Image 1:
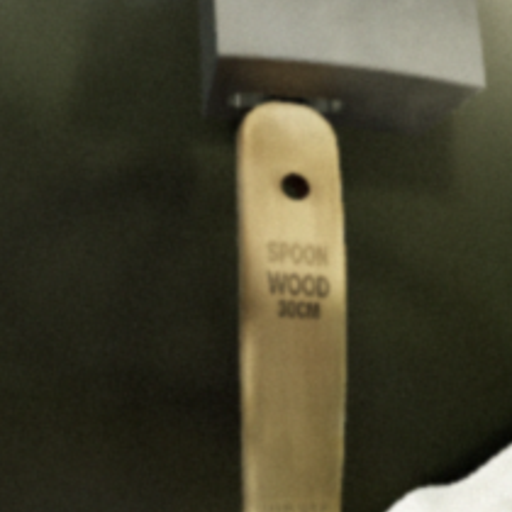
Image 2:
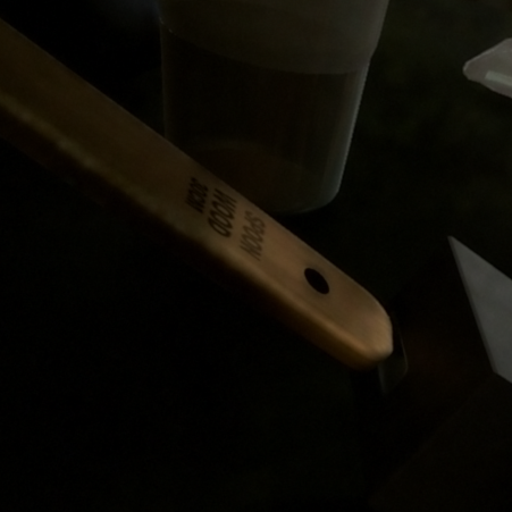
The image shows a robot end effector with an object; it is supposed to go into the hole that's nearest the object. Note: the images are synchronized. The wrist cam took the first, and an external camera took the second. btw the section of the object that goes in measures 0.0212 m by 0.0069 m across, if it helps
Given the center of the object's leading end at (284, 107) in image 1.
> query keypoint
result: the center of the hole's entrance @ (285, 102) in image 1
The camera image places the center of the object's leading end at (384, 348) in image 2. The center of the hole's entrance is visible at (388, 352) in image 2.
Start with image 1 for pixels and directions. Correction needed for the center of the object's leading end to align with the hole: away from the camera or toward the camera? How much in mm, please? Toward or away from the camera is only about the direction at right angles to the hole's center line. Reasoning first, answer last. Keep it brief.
Image 1: leading end at (284, 107), hole at (285, 102)
Image 2: leading end at (384, 348), hole at (388, 352)
Let g be the gap along the axis, d the offset away from image 1's camera, and s the offset to the right in image 1
s ≈ -0.2 mm
In image 1 it looks 1.1 mm out along the axis: 0.93 g + 0.37 d = 1.1
In image 2 it looks -0.1 mm across the axis (down is positive): 0.97 d + 0.22 s = -0.1
Solving: g = 1.2 mm, d = -0.1 mm
So: Away, 0.1 mm

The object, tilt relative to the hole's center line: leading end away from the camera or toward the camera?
Away

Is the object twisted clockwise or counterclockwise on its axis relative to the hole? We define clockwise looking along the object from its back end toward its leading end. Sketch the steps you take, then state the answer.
Across its leading end, its midline runs from (256, 103) to (312, 111)
Matched to the hole, that would run from (255, 105) to (313, 109)
So it's rolled about 8° clockwise
So: Clockwise

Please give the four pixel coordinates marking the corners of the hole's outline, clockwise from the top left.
(235, 93), (341, 101), (332, 112), (231, 105)

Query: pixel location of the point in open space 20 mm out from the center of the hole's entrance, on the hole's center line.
(288, 186)

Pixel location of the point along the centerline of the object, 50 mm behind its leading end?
(294, 326)

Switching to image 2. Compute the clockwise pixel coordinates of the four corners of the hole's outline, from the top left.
(394, 311), (407, 369), (382, 395), (372, 336)

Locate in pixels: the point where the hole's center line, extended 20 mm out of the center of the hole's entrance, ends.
(307, 302)

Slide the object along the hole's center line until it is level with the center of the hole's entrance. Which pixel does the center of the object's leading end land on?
(388, 351)

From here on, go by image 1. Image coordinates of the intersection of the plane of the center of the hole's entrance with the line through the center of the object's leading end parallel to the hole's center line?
(284, 102)

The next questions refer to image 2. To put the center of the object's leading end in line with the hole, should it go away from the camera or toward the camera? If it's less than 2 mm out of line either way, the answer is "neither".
neither

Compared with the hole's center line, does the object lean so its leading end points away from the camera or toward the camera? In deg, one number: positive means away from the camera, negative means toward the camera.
+2
